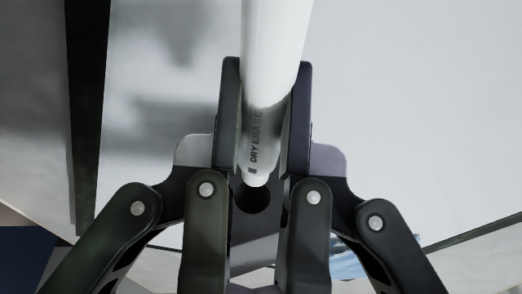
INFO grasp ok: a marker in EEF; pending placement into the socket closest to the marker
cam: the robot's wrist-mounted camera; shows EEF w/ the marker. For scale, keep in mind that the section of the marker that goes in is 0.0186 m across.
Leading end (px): [255, 176]
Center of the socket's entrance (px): [252, 196]
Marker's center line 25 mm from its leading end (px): [258, 145]
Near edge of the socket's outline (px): [250, 213]
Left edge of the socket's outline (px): [233, 194]
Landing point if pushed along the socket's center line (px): [252, 199]
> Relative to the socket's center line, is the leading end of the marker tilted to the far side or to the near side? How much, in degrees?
0°
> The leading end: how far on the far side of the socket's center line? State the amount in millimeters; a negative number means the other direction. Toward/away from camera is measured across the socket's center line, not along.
-1.9
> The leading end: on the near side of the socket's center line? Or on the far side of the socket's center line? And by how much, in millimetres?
Near side, 1.9 mm
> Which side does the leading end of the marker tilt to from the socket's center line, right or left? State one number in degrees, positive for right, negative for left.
-1
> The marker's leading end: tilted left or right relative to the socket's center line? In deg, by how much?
Left, 1°
